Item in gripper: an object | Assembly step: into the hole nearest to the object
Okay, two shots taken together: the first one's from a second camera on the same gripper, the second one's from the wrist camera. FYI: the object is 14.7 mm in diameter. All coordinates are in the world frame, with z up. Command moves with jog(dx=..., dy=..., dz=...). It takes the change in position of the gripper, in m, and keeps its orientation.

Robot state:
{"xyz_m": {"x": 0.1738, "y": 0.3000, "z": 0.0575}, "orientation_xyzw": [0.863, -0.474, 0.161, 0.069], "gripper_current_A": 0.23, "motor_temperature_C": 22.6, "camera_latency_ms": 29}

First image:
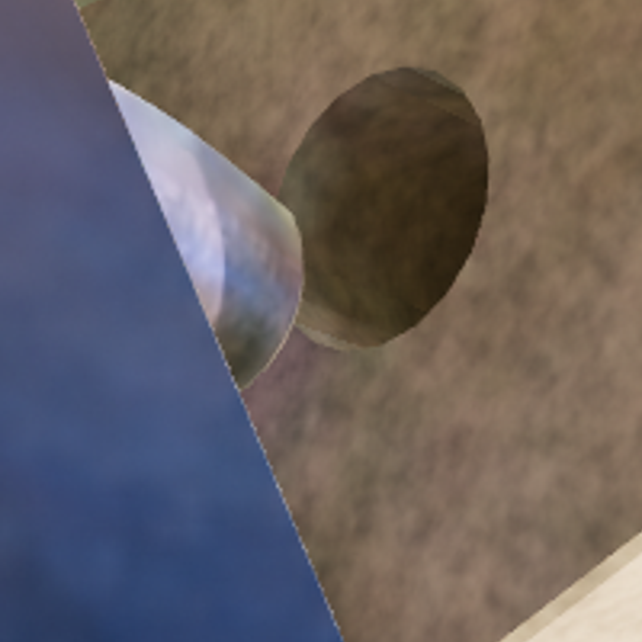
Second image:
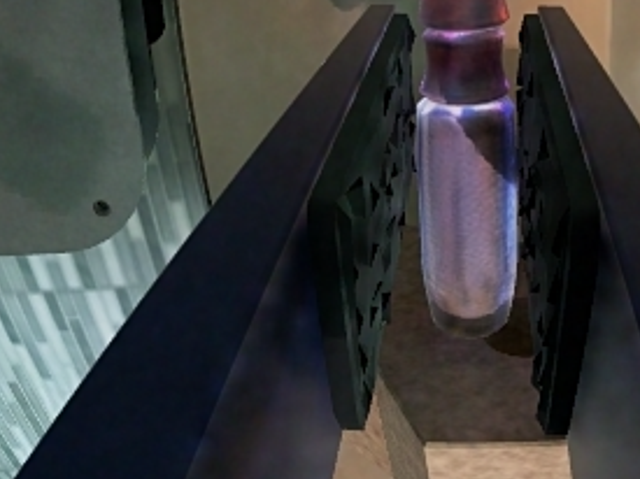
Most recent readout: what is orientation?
[0.863, -0.474, 0.161, 0.069]
